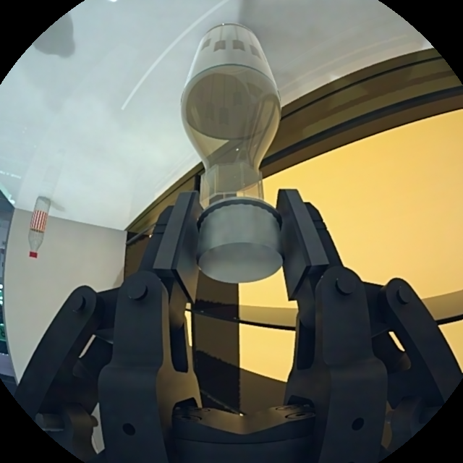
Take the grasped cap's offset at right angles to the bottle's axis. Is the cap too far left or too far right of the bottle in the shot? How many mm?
Right, 2.5 mm

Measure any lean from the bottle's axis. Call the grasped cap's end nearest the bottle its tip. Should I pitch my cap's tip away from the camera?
No.

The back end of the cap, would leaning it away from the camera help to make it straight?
Yes
